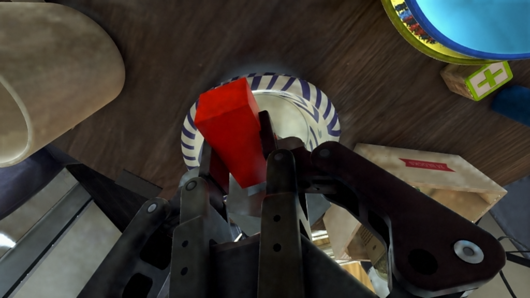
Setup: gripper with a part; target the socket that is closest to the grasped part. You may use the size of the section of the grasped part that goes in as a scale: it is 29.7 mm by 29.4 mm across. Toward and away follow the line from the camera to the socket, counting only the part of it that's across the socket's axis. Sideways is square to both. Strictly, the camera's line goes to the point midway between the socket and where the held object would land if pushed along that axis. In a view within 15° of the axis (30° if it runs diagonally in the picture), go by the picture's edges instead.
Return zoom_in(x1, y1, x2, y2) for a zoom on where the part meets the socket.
zoom_in(170, 60, 330, 220)
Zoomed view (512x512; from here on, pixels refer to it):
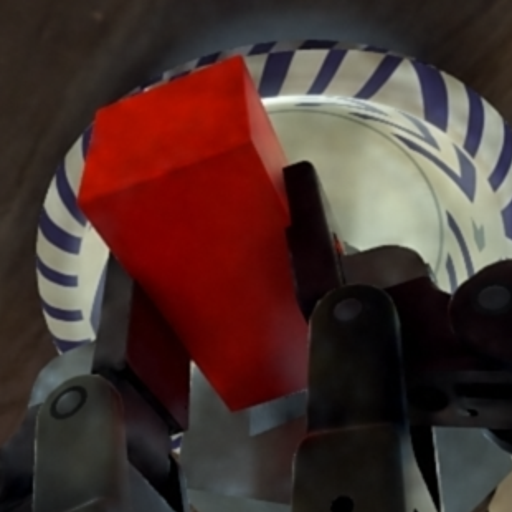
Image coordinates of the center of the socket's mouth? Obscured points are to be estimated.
(306, 367)
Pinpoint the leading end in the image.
(288, 343)
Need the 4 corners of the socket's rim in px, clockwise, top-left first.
(252, 351), (358, 303), (372, 386), (248, 437)
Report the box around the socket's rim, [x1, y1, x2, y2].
[248, 303, 372, 437]
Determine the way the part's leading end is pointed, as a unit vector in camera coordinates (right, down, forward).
[0.33, 0.67, 0.67]
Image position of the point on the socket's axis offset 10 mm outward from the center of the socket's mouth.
(285, 337)
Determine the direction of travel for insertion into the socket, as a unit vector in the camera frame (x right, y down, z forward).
[0.47, 0.73, 0.50]
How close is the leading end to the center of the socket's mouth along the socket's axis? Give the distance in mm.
9.4 mm
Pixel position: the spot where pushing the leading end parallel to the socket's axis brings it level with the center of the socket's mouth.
(308, 371)
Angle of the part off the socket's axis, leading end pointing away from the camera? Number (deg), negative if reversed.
13
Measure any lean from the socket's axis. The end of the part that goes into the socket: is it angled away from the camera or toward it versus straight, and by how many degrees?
Away from the camera, 13°
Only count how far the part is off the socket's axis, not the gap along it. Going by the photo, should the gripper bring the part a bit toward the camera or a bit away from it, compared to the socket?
A bit away from the camera, 1.8 mm.
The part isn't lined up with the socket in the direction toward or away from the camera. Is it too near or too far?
Too near
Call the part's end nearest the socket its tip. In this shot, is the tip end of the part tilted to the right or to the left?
It's tilted to the left.
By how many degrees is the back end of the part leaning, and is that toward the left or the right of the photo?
4°, toward the right.
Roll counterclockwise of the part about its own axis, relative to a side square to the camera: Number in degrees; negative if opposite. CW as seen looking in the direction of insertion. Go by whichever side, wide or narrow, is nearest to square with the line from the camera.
-17
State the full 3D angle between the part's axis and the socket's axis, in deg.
13
